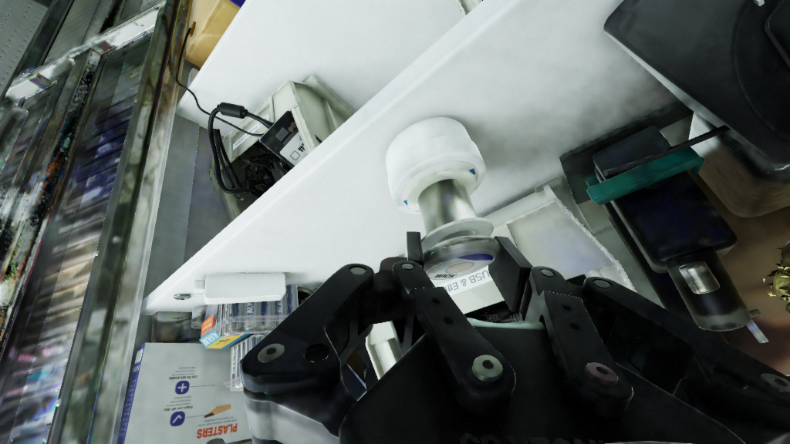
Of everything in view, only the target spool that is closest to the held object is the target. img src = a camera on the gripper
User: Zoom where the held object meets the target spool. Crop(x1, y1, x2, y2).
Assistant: crop(350, 170, 510, 330)
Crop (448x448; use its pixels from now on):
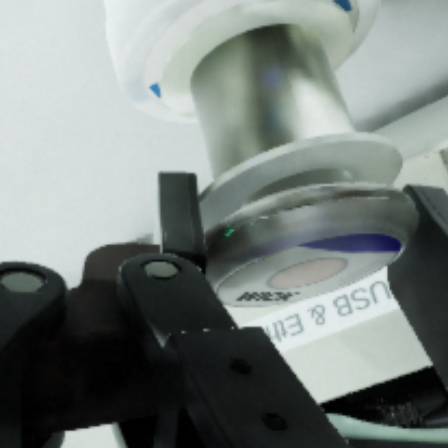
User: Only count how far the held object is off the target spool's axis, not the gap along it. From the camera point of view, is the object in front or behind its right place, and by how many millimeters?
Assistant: In front, 6.0 mm
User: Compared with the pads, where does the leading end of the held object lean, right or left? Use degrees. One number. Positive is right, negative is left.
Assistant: -14
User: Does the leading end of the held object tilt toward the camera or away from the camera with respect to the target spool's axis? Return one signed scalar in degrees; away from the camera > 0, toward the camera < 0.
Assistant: 0
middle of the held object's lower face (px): x=289, y=216
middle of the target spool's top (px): x=297, y=198
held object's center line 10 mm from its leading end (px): x=304, y=266
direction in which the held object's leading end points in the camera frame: [-0.20, -0.87, 0.46]
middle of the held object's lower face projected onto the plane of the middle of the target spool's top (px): x=281, y=191
